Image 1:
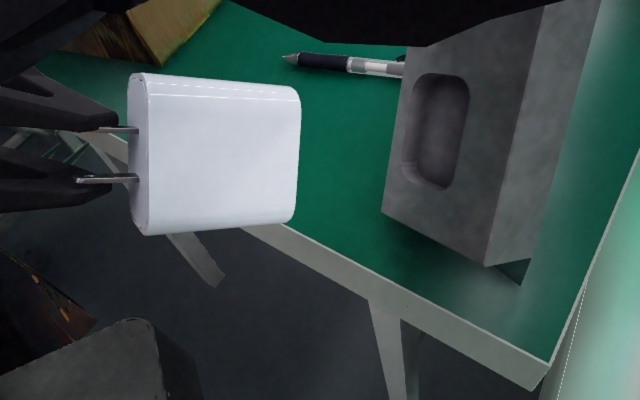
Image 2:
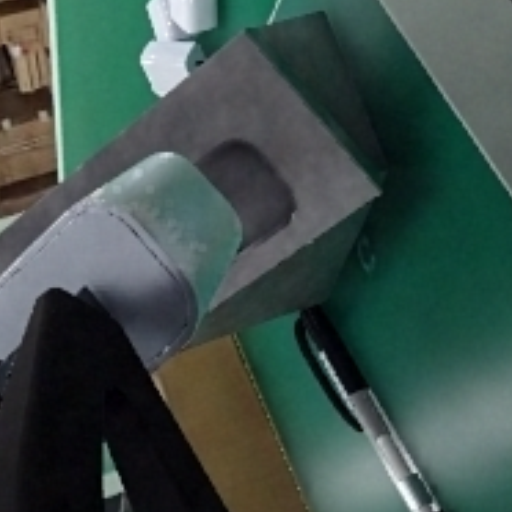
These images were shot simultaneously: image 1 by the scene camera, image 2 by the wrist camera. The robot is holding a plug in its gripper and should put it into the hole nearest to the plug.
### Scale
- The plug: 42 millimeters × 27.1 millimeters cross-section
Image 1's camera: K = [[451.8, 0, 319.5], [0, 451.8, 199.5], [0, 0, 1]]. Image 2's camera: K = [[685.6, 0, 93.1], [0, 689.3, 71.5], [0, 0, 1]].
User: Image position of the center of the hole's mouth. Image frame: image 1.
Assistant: [431, 132]
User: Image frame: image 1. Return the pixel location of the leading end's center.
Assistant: [279, 154]
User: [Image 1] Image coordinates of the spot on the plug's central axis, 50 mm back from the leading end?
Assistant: [106, 154]
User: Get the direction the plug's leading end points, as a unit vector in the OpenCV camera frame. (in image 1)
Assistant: [0.84, -0.06, 0.54]
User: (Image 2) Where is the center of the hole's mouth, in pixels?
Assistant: [216, 211]
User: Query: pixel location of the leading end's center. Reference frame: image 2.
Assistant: [145, 245]
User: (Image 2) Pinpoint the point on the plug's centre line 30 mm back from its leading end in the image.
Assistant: [96, 297]
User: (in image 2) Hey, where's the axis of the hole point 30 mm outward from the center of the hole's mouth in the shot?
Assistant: [197, 239]
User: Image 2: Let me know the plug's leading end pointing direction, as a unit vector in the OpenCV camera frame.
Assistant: [0.36, -0.07, 0.93]
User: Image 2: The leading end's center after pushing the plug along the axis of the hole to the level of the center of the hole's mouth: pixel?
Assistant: [209, 171]
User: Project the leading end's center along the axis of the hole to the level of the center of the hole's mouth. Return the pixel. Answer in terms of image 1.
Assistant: [448, 153]
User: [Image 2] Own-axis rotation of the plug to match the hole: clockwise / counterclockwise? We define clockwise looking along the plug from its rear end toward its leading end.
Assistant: clockwise
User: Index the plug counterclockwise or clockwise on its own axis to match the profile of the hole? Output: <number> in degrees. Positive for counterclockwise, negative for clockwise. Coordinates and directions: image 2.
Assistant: -5
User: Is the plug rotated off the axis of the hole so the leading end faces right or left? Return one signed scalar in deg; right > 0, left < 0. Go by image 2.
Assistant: +1
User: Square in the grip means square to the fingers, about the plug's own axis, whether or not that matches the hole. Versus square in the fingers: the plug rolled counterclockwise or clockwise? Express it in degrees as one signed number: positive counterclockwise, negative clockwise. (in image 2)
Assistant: +6
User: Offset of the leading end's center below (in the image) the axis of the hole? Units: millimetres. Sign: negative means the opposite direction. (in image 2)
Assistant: -12.8
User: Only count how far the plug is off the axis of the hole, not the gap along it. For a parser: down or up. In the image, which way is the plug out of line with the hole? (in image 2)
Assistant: up
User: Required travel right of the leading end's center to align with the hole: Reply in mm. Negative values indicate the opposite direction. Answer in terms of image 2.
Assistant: +2.3
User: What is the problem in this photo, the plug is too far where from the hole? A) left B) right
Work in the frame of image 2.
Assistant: A
